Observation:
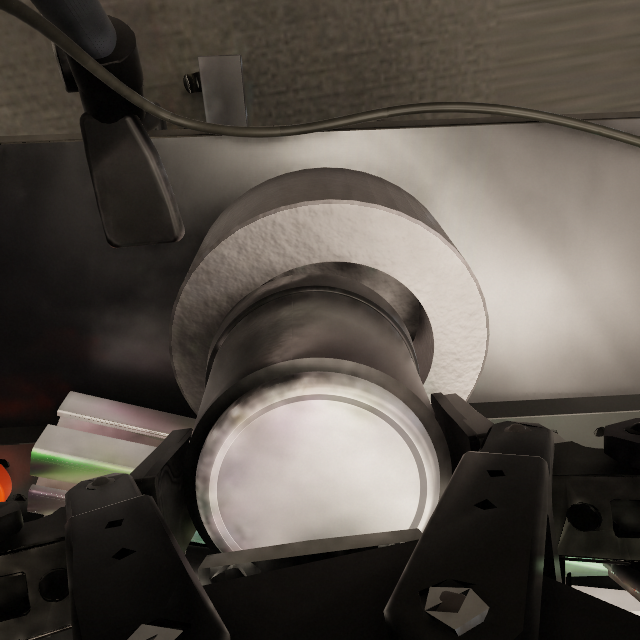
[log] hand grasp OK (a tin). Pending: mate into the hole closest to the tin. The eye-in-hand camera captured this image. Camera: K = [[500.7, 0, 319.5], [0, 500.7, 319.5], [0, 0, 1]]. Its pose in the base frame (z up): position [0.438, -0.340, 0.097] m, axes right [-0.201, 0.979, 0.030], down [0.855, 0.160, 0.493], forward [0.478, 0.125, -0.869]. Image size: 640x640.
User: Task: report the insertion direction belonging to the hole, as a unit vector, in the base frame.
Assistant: [0.00, 0.00, -1.00]
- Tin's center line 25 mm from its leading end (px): (312, 403)
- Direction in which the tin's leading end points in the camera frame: [-0.02, -0.26, 0.96]
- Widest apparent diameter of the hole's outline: 209 px
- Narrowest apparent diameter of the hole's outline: 173 px

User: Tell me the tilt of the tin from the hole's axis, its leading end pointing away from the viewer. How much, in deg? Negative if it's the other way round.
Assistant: 14.2

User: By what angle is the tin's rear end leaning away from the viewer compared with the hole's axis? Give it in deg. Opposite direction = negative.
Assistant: -14.2
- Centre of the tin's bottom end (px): (312, 374)
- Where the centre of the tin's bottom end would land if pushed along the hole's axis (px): (311, 360)
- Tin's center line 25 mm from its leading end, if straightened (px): (313, 420)
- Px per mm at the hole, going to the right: 2.7
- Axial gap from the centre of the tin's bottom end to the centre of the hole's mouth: 9 mm
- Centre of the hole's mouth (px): (330, 357)

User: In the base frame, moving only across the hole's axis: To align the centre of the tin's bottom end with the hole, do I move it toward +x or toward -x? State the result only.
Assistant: -x

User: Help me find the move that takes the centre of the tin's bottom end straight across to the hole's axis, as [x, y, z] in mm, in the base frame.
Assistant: [-2.5, 6.6, 0.0]
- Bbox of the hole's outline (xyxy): [225, 261, 434, 435]

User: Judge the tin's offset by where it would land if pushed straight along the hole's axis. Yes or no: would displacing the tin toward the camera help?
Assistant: Yes
